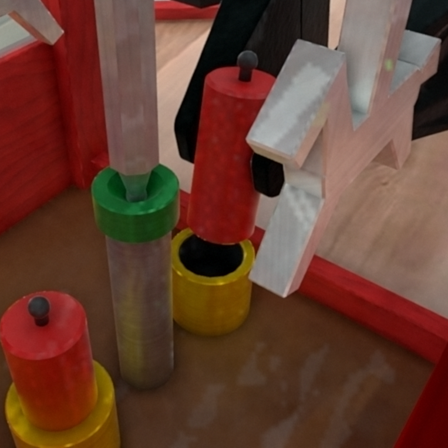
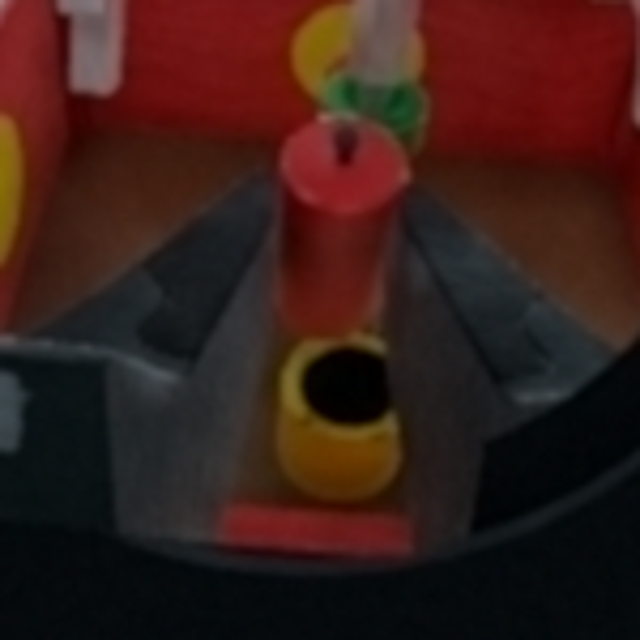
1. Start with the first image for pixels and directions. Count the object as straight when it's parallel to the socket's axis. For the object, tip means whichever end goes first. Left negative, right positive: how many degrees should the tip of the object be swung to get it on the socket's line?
5°
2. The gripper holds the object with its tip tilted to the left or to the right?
The tip is tilted to the left.
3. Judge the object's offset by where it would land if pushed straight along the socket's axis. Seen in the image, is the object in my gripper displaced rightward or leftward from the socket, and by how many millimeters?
Rightward, 2 mm
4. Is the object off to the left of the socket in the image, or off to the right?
It's off to the right.
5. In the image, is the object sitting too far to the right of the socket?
Yes
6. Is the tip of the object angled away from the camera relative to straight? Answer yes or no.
no
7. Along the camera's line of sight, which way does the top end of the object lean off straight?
Away from the camera
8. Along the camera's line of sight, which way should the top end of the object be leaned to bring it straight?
Toward the camera
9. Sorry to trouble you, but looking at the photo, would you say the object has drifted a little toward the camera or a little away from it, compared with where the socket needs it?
toward
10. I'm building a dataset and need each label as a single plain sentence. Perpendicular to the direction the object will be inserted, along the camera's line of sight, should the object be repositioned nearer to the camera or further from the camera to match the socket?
It should be repositioned further from the camera.
